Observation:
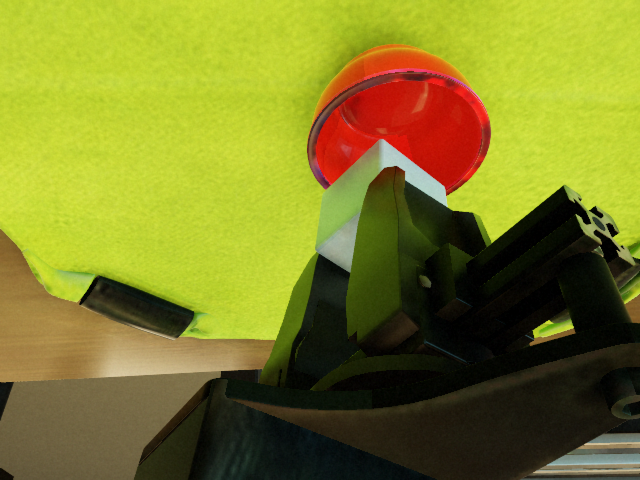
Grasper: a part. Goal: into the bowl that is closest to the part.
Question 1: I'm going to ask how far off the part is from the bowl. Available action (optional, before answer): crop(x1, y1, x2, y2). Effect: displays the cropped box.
crop(180, 50, 530, 400)
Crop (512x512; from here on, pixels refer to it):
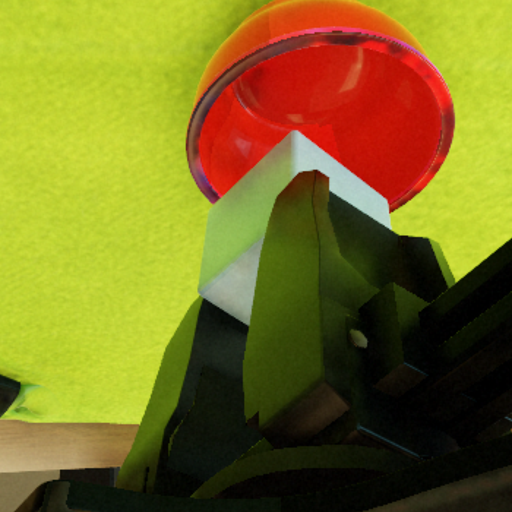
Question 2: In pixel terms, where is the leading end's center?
(296, 204)
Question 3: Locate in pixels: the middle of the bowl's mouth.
(319, 147)
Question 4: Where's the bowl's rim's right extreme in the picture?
(441, 128)
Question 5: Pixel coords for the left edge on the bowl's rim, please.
(201, 166)
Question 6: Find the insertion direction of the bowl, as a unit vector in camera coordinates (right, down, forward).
[-0.02, -0.78, 0.63]
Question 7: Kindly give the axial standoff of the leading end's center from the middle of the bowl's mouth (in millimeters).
3.7
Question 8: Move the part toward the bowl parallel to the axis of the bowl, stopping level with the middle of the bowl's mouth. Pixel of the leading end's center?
(294, 189)
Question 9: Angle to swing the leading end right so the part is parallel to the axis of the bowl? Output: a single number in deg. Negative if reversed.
-4
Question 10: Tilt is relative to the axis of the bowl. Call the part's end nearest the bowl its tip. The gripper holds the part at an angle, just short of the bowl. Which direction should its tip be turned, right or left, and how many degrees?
Left, 4 degrees
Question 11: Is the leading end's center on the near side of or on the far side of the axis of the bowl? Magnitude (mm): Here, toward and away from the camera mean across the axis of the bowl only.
9.5 mm to the far side
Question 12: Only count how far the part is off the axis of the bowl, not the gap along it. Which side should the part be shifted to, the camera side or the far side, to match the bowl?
The camera side, 9.5 mm.
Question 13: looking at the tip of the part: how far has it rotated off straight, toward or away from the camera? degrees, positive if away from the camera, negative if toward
+10°
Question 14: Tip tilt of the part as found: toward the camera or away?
As found, the tip is tilted 10° away from the camera.
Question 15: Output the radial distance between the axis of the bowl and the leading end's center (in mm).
11.0
